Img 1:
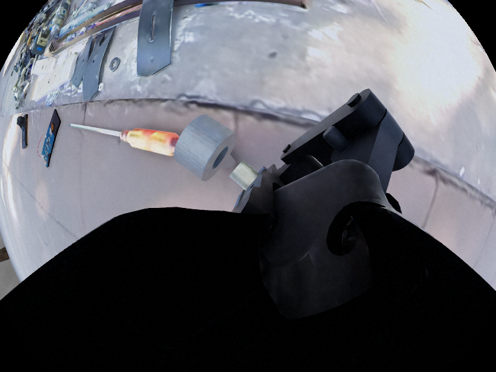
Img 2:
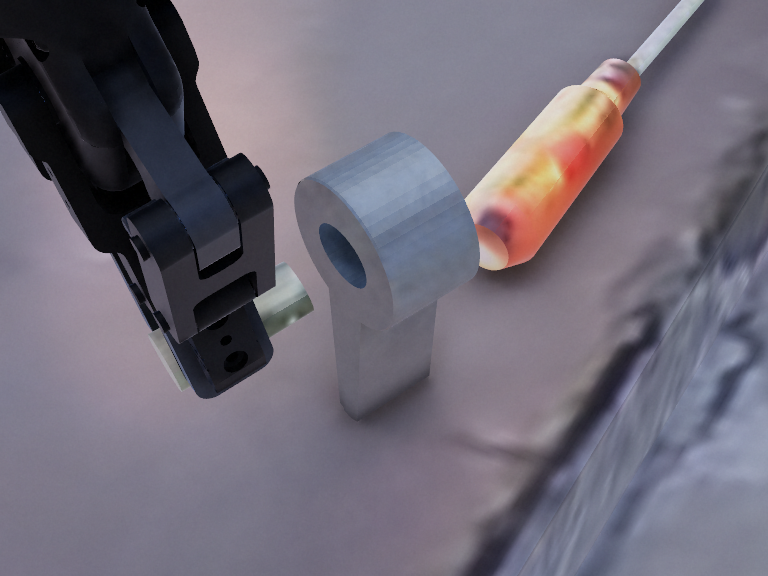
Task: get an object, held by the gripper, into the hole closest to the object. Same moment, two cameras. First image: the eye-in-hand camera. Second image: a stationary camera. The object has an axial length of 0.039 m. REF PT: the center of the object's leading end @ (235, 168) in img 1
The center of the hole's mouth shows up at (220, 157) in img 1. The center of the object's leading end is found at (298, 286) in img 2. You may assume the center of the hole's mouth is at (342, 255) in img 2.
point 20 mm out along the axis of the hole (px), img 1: (241, 172)
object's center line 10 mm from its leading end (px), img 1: (245, 176)
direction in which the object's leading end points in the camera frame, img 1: [-0.76, -0.64, -0.10]
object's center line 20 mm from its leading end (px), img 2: (230, 324)
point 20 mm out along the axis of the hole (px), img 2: (278, 292)
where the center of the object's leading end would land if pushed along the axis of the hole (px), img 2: (343, 260)
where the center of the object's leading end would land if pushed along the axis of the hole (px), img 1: (221, 157)
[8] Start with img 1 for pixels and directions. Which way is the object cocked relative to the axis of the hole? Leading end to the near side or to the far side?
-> near side
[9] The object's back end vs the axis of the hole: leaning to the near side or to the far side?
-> far side
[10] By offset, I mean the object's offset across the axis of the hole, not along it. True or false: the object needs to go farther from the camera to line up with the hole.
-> False
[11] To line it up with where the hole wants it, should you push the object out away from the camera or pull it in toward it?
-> Pull in
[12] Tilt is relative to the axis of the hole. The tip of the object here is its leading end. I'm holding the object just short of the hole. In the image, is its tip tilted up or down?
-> Up
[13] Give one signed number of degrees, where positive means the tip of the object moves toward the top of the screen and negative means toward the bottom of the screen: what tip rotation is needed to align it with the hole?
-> -5.2
